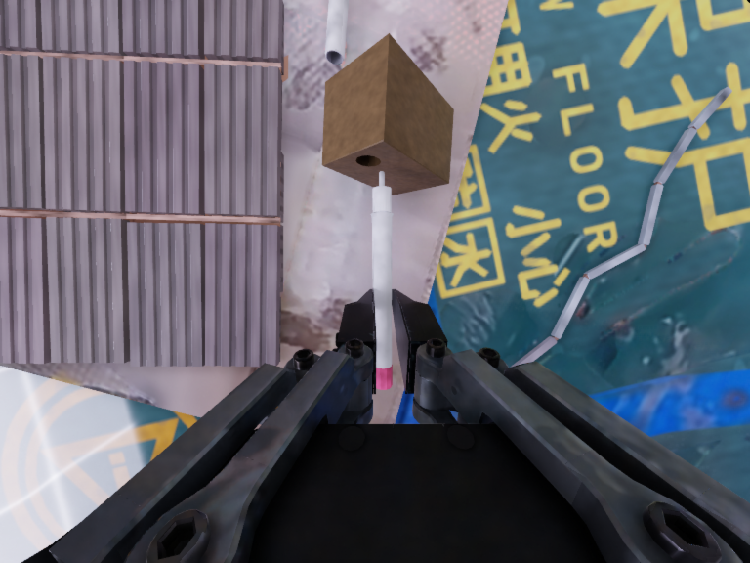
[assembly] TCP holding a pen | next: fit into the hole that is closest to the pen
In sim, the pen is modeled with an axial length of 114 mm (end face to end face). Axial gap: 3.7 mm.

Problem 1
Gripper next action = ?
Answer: Tilt the pen's back end 3.5° left and 4.5° to the near side, pivoting on its leading end. Shift the pen 6.9 mm left and 1.5 mm to the near side. Then push it straight in.
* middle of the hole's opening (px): (368, 161)
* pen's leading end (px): (381, 171)
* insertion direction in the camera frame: [0.05, -1.00, -0.04]
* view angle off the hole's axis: 66.8°
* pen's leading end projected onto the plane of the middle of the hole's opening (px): (382, 163)
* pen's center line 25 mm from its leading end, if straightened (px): (379, 221)
